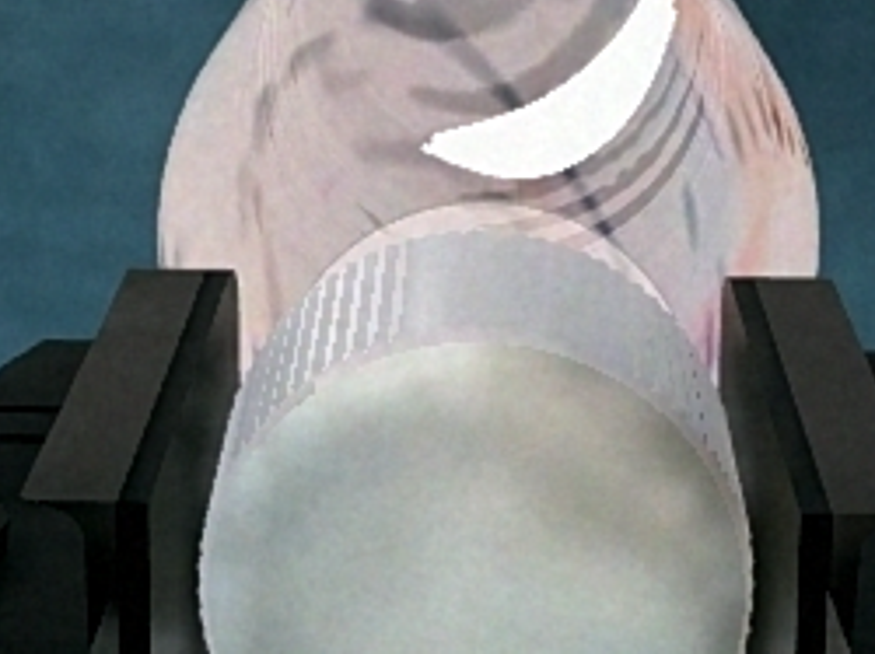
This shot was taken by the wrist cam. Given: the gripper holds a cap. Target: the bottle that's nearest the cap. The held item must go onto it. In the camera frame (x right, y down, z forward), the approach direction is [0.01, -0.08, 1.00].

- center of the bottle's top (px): (483, 414)
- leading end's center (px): (478, 469)
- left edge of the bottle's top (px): (268, 408)
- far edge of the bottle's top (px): (478, 622)
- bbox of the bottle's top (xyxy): [271, 206, 695, 619]
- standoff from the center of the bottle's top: 24.0 mm
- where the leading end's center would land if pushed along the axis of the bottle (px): (481, 355)
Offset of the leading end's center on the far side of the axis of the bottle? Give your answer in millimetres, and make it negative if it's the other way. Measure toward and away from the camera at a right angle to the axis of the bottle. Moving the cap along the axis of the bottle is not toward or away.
-4.5
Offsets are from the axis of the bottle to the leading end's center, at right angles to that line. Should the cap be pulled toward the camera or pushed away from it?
pushed
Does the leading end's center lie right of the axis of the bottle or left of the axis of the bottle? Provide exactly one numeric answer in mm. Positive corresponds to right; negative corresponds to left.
-0.3
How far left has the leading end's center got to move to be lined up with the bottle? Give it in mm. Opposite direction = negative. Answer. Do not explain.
-0.3
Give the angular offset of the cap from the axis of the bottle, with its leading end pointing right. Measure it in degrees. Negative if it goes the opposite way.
0
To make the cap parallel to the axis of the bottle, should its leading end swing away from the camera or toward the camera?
away
